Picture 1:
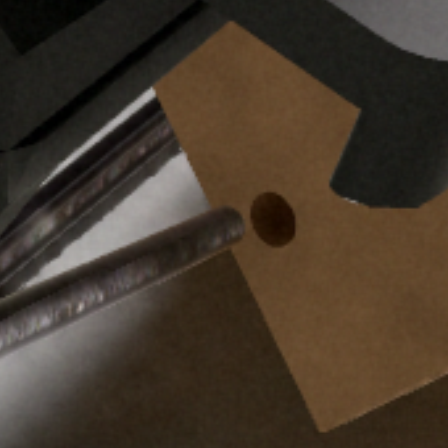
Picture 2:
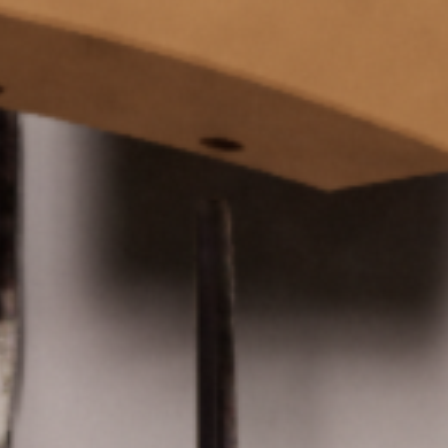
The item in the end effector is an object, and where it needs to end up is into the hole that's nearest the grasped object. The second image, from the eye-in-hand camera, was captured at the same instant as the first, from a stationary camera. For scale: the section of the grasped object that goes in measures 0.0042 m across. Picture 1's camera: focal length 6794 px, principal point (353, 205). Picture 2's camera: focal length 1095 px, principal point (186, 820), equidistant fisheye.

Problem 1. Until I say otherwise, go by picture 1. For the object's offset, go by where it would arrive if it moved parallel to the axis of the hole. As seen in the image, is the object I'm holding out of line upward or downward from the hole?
upward

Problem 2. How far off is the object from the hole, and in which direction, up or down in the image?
1.1 mm up

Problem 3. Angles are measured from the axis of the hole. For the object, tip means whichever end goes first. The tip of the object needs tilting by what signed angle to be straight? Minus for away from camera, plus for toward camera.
+17°

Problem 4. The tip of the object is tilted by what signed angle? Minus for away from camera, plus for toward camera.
-17°

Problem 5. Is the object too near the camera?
Yes
